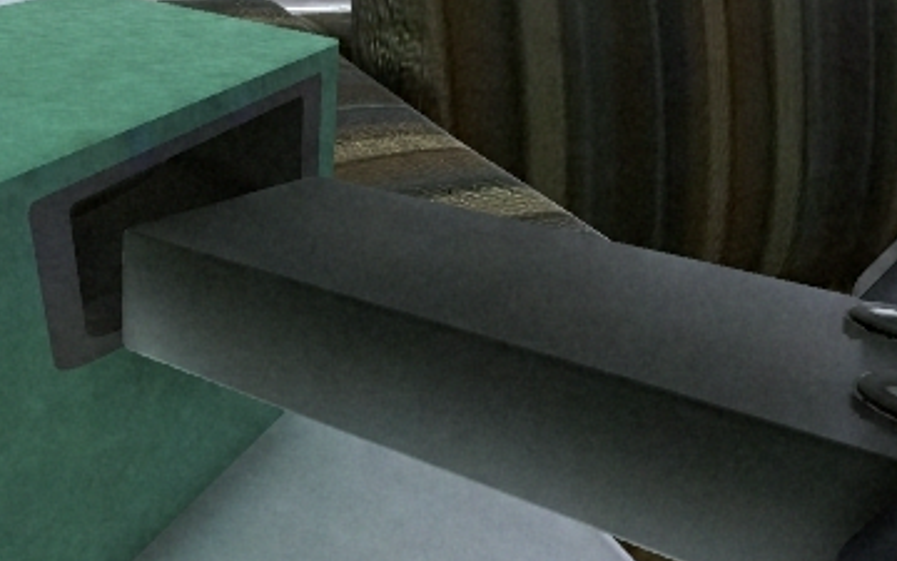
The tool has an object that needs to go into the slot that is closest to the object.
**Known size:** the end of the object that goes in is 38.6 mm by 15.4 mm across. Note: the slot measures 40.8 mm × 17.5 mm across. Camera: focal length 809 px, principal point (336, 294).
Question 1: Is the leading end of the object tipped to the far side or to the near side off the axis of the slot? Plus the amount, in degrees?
Far side, 1 degree
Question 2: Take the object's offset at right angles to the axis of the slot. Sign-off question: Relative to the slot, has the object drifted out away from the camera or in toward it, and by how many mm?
Out away from the camera, 5.7 mm
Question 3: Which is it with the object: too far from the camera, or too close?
Too far from the camera, 5.7 mm.
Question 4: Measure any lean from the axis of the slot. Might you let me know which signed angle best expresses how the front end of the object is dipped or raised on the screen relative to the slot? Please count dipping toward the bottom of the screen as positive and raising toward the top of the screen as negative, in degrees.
+3°
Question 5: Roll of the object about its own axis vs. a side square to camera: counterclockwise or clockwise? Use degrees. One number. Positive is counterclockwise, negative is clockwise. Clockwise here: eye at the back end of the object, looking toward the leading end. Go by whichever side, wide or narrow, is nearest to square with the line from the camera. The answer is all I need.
+23
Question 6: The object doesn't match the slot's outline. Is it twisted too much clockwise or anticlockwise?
clockwise
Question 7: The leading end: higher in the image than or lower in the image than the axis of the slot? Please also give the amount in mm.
Lower, 4.3 mm
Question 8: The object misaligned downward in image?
Yes
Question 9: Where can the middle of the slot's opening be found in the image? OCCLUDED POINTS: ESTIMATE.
(208, 210)
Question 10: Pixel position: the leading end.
(227, 255)
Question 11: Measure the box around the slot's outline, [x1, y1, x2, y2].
[67, 94, 303, 355]
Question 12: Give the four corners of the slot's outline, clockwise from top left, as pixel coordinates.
(67, 205), (303, 94), (300, 214), (89, 355)
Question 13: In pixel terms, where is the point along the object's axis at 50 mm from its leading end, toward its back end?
(640, 379)
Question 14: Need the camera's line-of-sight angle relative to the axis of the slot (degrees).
55 degrees
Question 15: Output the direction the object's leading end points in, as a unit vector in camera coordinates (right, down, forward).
[-0.86, -0.26, 0.43]
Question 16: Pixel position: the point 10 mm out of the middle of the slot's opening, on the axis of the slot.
(277, 234)
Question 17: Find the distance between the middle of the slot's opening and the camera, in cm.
9.7 cm
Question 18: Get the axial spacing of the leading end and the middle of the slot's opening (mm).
1.0 mm
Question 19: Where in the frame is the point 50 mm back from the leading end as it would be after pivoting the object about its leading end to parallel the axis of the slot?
(633, 402)
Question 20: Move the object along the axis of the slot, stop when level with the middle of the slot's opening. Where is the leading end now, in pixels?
(221, 253)
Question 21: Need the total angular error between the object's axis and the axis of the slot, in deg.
3 degrees
